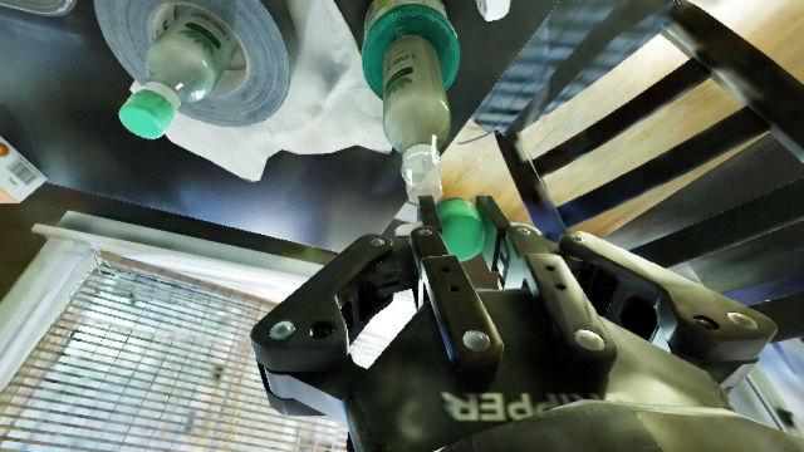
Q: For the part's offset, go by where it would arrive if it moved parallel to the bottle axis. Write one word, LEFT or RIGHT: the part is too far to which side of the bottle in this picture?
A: RIGHT

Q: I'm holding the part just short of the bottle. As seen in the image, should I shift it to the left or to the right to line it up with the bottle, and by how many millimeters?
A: To the left, 13.0 mm

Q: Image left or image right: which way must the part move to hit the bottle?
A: Image left

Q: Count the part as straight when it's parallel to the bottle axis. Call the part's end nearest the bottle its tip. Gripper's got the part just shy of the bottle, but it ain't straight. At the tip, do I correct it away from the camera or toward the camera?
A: Toward

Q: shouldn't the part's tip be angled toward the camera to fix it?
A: yes
